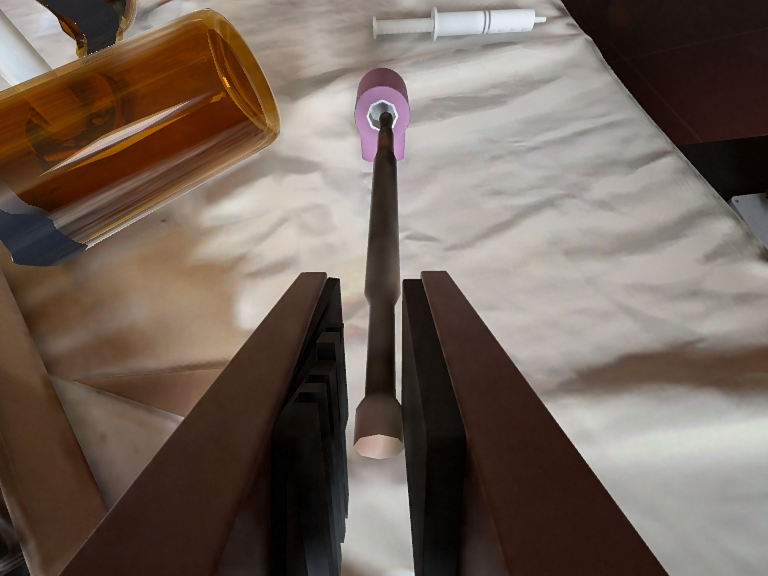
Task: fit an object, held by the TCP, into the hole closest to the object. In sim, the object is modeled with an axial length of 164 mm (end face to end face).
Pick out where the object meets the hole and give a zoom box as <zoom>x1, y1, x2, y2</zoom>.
<zoom>340, 60, 440, 160</zoom>
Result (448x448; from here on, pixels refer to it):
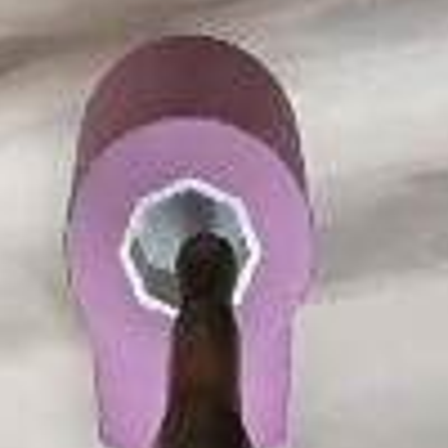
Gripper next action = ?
It's lined up and straight, so push it straight in.
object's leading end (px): (206, 261)
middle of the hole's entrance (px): (189, 252)
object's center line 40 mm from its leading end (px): (203, 414)
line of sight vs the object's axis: 19°
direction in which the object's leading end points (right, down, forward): [0.01, -0.67, 0.74]
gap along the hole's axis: 2.6 mm
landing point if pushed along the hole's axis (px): (206, 252)
